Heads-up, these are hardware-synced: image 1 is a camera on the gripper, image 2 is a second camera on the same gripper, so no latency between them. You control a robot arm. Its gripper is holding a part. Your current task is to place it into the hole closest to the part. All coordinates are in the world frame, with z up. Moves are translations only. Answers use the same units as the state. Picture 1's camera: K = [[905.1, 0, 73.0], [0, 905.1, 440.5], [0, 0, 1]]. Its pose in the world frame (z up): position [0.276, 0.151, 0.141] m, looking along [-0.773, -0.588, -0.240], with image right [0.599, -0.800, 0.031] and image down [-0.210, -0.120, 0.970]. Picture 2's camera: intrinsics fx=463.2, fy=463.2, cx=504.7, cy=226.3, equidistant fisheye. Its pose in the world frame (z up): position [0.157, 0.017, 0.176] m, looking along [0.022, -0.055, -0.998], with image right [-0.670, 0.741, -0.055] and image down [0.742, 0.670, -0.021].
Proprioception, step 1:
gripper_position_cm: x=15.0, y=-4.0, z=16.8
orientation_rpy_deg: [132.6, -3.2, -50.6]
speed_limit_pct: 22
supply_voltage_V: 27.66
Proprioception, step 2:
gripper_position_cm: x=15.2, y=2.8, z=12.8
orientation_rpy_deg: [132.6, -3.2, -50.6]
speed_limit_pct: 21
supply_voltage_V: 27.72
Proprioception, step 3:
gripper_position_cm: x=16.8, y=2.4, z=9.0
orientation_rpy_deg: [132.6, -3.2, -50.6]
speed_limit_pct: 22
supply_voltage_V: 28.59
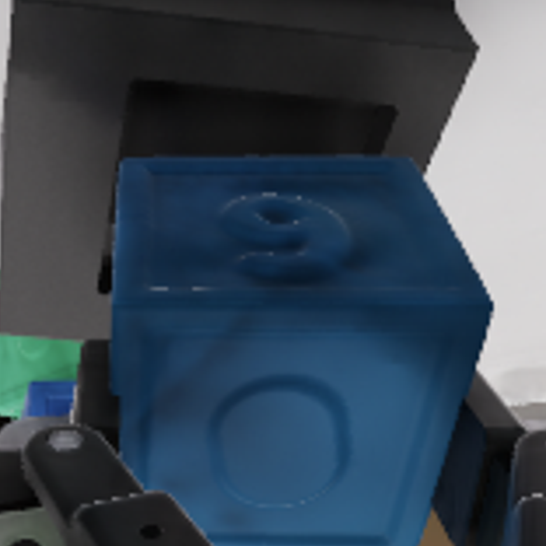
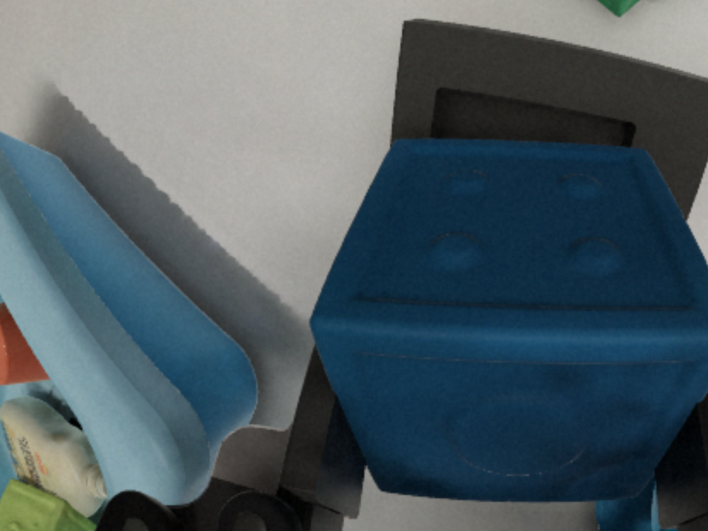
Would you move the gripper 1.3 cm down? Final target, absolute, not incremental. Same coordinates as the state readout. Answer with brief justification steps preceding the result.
Now at x=16.8, y=2.4, z=9.0
Move by x=0.0, y=0.0, z=-1.3
x: 16.8 + 0.0 = 16.8
y: 2.4 + 0.0 = 2.4
z: 9.0 - 1.3 = 7.7
Answer: x=16.8, y=2.4, z=7.7

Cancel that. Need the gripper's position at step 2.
x=15.2, y=2.8, z=12.8

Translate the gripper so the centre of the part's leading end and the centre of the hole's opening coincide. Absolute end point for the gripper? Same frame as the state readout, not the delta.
x=15.8, y=1.5, z=6.7
